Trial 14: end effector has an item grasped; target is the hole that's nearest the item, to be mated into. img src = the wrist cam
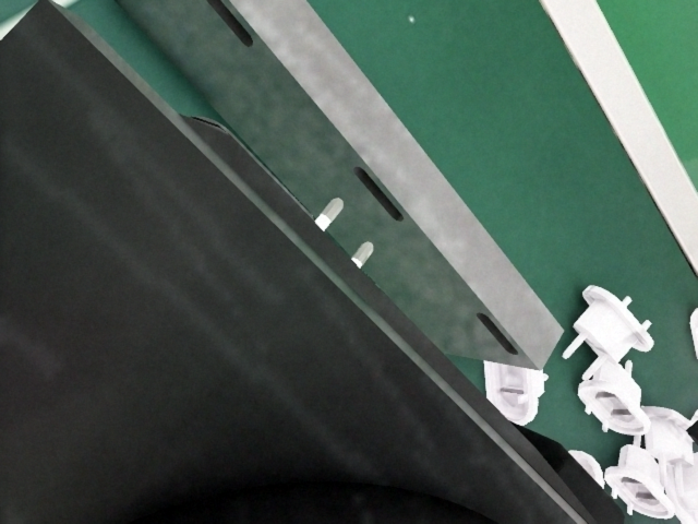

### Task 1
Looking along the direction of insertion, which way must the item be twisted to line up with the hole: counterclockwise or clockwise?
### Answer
counterclockwise
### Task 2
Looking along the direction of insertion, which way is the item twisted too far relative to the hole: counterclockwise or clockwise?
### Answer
clockwise
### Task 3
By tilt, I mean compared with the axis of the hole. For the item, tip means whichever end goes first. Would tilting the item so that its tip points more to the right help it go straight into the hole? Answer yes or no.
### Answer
yes
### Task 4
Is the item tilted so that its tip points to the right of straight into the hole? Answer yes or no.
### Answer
no
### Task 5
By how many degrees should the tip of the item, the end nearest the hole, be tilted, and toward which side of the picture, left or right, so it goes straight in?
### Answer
2° to the right
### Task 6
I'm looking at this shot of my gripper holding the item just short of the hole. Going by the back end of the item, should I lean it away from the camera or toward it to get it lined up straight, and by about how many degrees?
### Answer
Away from the camera, 3°
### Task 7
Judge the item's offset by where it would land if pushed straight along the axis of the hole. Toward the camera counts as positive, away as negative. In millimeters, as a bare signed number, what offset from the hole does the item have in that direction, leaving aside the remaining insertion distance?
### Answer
6.9
